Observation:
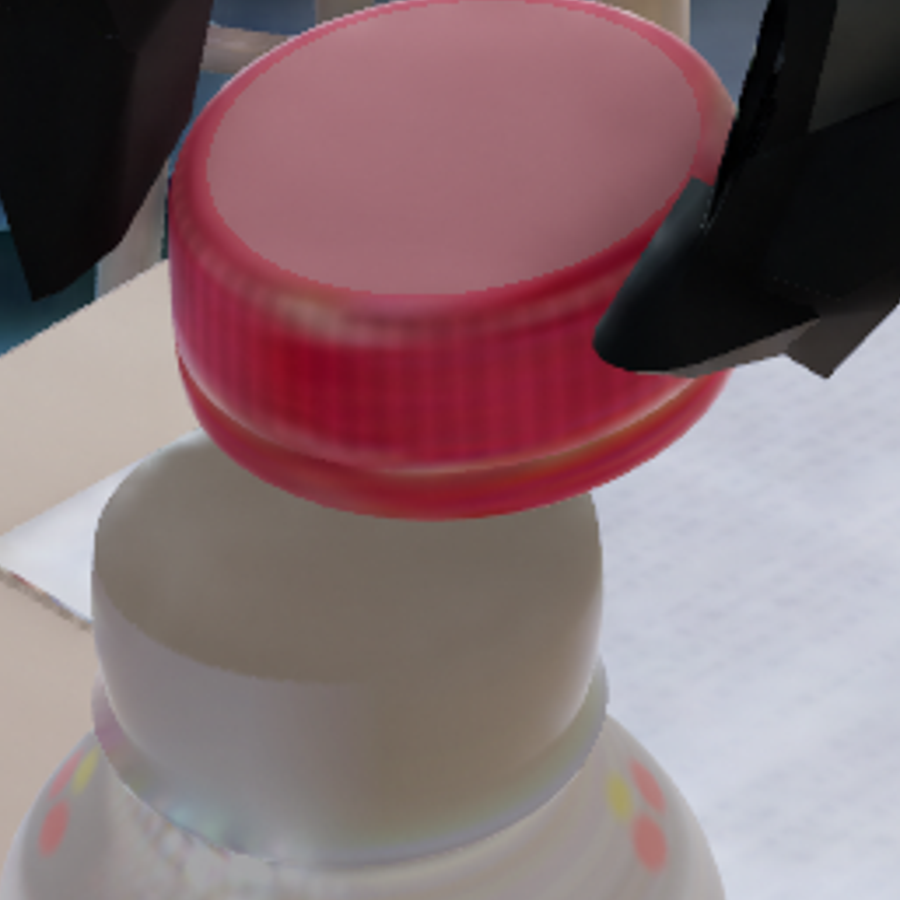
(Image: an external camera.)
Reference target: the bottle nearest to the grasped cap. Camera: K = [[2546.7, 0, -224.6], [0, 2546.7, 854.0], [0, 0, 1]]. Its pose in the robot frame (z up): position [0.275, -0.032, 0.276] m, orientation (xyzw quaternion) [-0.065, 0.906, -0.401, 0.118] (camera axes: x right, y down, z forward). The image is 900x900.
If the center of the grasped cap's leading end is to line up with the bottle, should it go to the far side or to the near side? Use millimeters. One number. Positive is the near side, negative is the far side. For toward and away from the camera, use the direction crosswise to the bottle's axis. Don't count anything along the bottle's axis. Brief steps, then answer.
Bottom at (453, 333), bottle at (340, 527)
Gap along the axis ≈ 8.9 mm
Pushed straight on, it lands at (452, 433)
Its miss has a component of 90.4 px to the far side
Scale that way ≈ 7.35 px/mm
Offset = 90.4 / 7.35 = 12.3 mm
Answer: 12.3

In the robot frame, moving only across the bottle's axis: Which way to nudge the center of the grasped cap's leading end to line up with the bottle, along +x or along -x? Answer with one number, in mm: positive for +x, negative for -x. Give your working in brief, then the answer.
Move right ≈ -8.4 mm, along [-1.00, -0.04, 0.00]
Move to the far side ≈ -12.3 mm, along [0.04, -1.00, 0.00]
x: -8.4 × -1.0 + -12.3 × 0.04 = 7.9 mm
Answer: 7.9

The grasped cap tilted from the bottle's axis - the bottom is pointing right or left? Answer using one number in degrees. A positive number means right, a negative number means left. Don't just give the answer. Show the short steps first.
Bottom at (453, 333)
10 mm back along its center line: (450, 226)
If it were straight, that would be at (455, 213)
The difference has a component of 5.5 px left
At about 14.18 px/mm, that's 5.5 / 14.18 = 0.4 mm
Its back end leans asin(0.4 / 10) = 2° that way, so its bottom points right
Answer: 2

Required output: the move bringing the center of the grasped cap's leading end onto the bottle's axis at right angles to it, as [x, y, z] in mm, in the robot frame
[7.9, 12.6, 0.0]

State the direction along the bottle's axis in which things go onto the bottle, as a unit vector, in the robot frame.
[0.00, 0.00, -1.00]

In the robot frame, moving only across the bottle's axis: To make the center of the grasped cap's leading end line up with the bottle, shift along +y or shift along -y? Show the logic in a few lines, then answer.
Move right ≈ -8.4 mm, along [-1.00, -0.04, 0.00]
Move to the far side ≈ -12.3 mm, along [0.04, -1.00, 0.00]
y: -8.4 × -0.04 + -12.3 × -1.0 = 12.6 mm
Answer: +y

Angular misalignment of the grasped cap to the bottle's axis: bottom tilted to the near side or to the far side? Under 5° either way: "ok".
Far side

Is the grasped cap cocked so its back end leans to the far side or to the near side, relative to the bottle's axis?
Near side

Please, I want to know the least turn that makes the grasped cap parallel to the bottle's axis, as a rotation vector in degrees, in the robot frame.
[9, -2, 0]

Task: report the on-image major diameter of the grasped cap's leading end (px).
567 px

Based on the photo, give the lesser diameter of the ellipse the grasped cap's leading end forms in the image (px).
358 px

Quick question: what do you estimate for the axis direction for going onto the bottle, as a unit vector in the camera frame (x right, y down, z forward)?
[0.16, 0.74, 0.65]

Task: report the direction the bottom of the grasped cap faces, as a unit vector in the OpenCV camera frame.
[0.23, 0.63, 0.75]
